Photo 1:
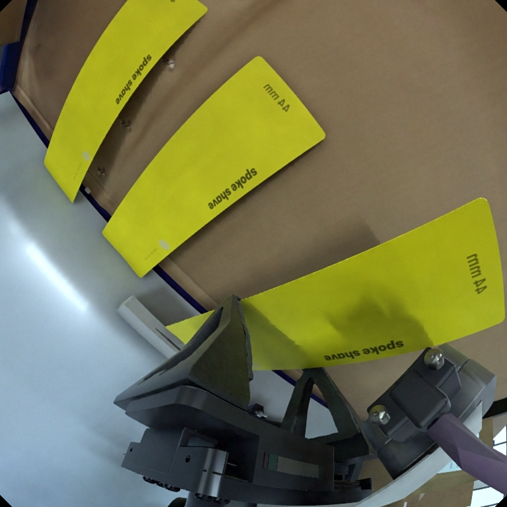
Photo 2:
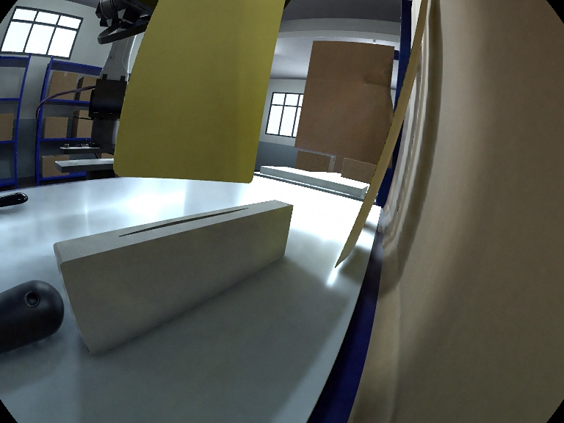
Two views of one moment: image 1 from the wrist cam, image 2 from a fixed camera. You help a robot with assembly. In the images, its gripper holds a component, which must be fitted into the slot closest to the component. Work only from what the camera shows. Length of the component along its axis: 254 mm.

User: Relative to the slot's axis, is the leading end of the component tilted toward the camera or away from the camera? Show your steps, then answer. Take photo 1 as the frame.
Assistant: If it were straight, the component would be seen about 31° from end-on
It's seen about 25° from end-on
Its rear end leans 31 - 25 = 6° toward the camera, so its leading end points away from the camera
Final answer: away
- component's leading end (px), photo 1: [191, 349]
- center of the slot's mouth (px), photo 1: [180, 350]
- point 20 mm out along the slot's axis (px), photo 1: [189, 349]
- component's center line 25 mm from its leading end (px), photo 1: [202, 349]
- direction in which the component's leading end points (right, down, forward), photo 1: [-0.63, 0.37, 0.69]
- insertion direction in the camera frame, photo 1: [-0.71, 0.35, 0.62]
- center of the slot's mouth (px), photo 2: [196, 218]
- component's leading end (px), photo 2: [198, 180]
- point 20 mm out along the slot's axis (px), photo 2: [200, 173]
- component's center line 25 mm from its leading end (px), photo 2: [207, 120]
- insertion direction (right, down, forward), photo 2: [-0.17, 0.95, 0.25]
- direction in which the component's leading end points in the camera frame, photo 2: [-0.15, 0.98, 0.14]
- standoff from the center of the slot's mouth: 17.8 mm
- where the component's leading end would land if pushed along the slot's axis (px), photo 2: [194, 221]
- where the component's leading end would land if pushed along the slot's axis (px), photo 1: [183, 350]
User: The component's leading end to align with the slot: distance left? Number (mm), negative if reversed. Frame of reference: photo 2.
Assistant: -0.7
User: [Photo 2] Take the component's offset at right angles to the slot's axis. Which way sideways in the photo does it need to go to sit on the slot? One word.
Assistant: right
